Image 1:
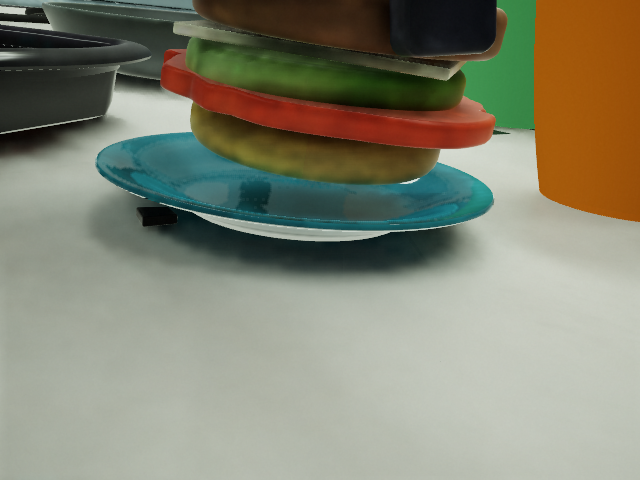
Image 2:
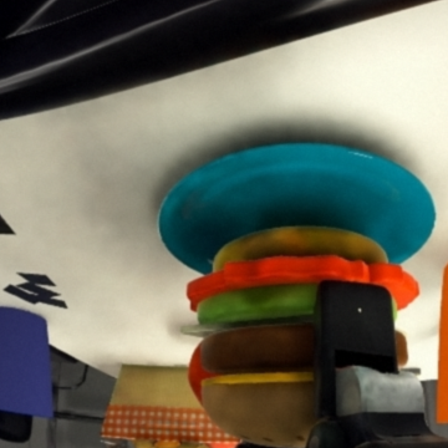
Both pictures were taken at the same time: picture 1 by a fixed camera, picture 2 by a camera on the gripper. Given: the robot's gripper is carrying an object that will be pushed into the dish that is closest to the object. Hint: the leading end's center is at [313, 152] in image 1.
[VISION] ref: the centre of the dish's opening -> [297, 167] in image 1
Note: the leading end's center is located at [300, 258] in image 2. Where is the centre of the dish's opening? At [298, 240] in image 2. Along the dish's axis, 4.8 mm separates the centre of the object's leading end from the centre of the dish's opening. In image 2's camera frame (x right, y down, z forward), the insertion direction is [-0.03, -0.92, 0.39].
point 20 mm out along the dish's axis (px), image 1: [304, 88]
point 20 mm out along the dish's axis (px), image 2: [300, 293]
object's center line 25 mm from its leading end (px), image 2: [302, 326]
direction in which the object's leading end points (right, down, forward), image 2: [-0.02, -0.95, 0.32]
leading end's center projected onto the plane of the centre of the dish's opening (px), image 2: [300, 246]
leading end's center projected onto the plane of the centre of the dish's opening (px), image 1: [311, 170]

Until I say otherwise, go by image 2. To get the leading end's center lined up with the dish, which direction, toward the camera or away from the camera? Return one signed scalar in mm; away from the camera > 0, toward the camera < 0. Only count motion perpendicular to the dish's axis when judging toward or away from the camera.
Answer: -4

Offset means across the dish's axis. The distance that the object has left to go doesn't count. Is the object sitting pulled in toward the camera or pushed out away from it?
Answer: Pushed out away from the camera, 4 mm.

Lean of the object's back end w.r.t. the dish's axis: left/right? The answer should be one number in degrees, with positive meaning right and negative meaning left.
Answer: -1

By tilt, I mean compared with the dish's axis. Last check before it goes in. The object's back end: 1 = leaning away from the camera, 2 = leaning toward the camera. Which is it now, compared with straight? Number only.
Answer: 1

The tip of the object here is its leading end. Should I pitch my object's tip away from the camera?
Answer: Yes.

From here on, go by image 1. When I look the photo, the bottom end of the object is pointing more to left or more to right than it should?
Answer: left

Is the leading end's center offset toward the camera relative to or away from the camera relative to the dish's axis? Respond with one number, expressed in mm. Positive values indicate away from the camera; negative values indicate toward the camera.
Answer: -2

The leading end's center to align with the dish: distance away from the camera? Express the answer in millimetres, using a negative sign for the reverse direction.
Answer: +2
